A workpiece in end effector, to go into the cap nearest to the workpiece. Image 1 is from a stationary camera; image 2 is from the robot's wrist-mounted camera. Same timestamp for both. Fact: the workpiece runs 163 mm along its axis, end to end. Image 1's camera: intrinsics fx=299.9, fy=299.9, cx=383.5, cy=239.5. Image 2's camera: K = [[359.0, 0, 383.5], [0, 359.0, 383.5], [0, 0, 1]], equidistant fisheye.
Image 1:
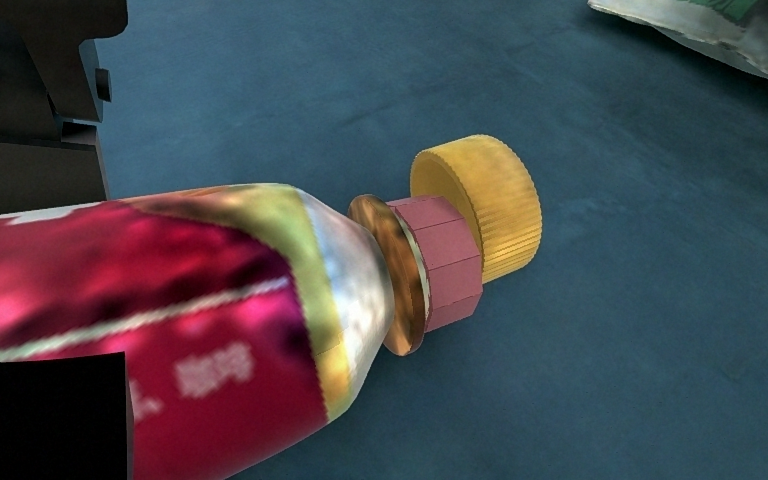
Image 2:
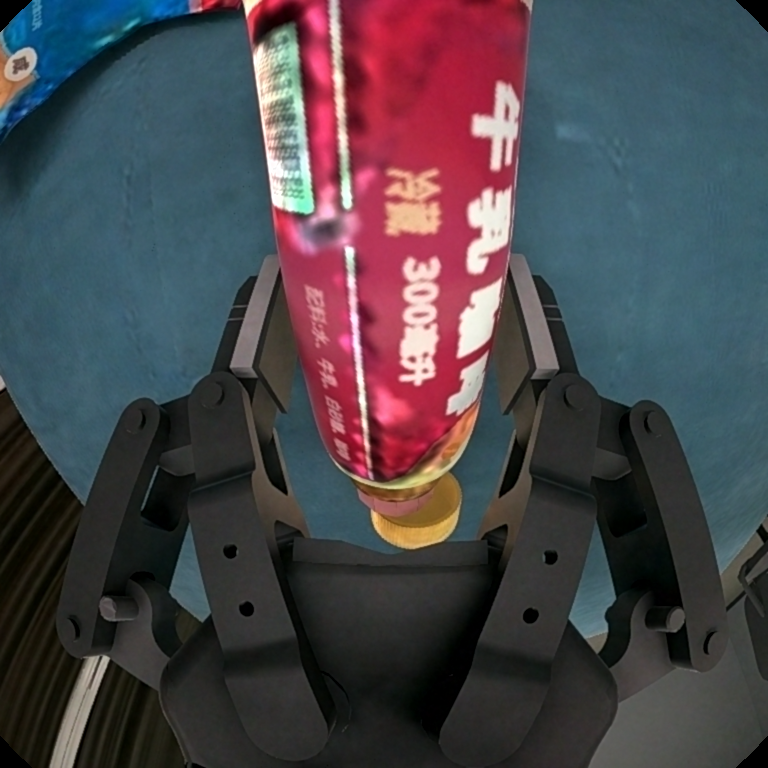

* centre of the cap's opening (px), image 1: [440, 222]
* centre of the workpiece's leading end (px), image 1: [440, 256]
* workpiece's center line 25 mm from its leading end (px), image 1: [348, 283]
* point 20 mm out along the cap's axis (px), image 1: [370, 247]
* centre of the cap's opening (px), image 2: [415, 491]
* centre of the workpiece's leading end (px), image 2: [395, 482]
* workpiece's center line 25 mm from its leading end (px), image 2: [395, 443]
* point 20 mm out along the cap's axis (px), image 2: [417, 456]
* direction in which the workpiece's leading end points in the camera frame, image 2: [0.03, 0.75, 0.66]
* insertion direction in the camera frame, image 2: [0.03, 0.86, 0.51]
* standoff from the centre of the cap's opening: 4 mm
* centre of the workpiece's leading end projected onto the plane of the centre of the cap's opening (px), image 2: [395, 488]
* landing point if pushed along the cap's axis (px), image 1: [453, 250]
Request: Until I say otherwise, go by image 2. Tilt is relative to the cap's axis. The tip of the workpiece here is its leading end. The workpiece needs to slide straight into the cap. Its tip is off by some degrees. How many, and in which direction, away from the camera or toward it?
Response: 11 degrees, away from the camera.
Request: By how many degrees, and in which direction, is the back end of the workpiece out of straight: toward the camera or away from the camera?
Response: 11°, toward the camera
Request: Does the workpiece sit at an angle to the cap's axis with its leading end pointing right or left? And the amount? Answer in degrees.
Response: 1° left
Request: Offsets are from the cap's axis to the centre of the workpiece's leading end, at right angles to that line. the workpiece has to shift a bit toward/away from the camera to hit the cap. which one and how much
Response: toward, 2 mm
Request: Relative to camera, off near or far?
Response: Far
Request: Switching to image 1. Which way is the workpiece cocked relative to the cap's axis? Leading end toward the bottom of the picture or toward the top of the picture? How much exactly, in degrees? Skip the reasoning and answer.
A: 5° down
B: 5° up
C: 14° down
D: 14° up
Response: A
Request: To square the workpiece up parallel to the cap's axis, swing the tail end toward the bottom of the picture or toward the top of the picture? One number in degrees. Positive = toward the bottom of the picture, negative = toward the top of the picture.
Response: +5
